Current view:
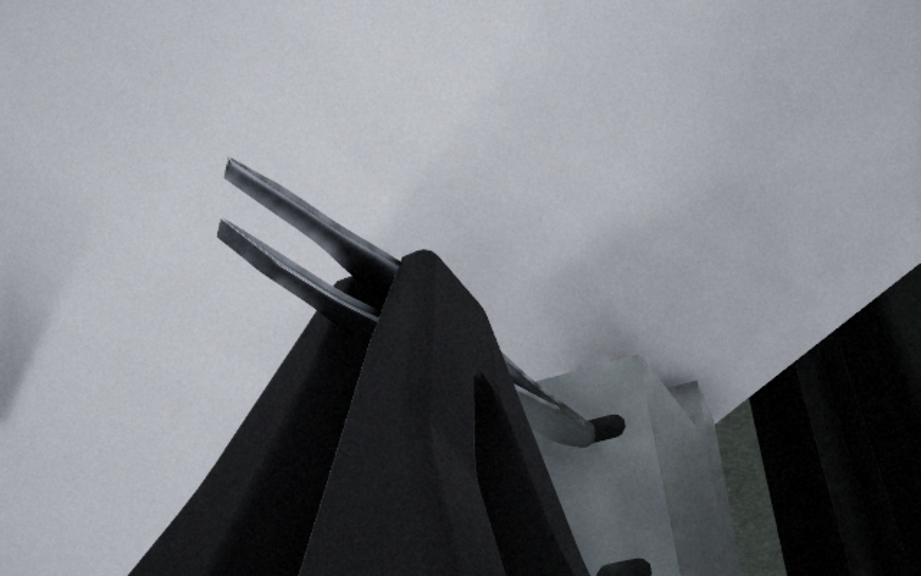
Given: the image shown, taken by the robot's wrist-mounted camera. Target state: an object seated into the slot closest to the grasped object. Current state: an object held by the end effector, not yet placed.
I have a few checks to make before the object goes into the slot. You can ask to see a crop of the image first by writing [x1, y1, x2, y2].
[500, 390, 650, 540]
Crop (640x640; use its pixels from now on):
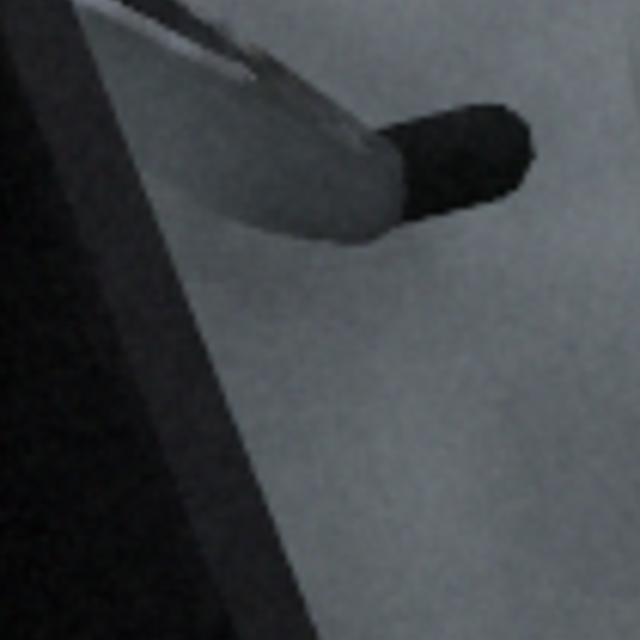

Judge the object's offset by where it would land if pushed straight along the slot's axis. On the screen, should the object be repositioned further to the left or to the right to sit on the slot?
It should be repositioned further to the right.

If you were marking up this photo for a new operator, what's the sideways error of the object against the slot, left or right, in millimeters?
Left, 2.2 mm

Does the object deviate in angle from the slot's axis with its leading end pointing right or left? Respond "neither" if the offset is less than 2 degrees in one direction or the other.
Right

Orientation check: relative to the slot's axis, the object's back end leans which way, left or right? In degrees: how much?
Left, 3 degrees

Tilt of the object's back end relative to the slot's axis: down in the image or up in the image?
Down

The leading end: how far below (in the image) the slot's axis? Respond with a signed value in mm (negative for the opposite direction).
+2.1

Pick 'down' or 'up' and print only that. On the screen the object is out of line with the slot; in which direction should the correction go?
up

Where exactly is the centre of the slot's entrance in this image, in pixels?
(425, 167)

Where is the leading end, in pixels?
(363, 222)

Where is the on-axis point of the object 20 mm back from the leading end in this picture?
(145, 73)

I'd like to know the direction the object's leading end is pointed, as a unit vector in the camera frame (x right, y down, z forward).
[0.46, 0.37, 0.80]

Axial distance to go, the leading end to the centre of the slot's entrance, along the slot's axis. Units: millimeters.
1.0 mm

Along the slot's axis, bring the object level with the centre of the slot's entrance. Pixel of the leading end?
(372, 230)

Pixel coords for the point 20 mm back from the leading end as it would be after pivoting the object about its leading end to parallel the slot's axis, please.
(170, 50)
